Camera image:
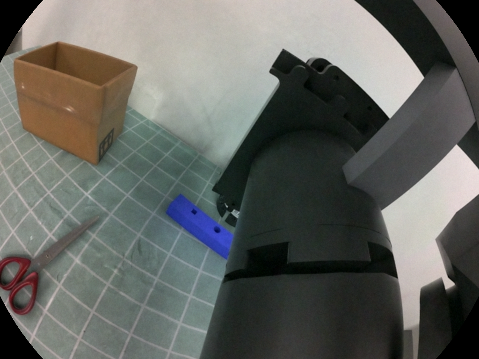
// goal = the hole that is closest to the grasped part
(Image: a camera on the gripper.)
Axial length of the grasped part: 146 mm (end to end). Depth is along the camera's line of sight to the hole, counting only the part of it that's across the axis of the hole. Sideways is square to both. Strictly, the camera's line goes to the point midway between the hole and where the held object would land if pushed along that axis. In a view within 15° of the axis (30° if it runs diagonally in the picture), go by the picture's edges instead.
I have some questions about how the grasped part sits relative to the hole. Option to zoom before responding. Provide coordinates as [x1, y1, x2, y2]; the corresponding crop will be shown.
[160, 170, 260, 270]
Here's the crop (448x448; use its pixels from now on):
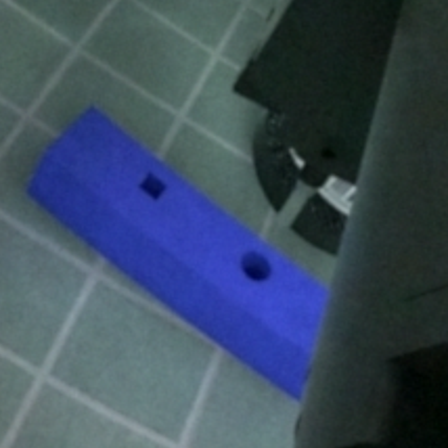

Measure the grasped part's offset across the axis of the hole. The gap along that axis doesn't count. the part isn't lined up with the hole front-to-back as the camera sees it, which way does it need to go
back, away from the camera

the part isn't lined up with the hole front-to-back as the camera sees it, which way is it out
forward, toward the camera

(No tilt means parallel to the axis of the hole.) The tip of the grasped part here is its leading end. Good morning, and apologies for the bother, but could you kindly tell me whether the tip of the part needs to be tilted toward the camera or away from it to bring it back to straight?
Away

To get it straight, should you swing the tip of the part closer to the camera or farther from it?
farther

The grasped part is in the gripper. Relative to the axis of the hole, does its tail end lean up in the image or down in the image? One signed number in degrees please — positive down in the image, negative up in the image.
-11.0

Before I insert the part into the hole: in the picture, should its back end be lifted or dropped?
Dropped
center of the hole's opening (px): (255, 266)
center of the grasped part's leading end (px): (282, 222)
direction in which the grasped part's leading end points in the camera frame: [-0.50, 0.81, 0.31]
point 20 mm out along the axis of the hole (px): (286, 237)
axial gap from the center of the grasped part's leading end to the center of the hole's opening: 30.1 mm
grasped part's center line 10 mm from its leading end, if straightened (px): (299, 205)
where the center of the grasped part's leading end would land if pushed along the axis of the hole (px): (236, 267)
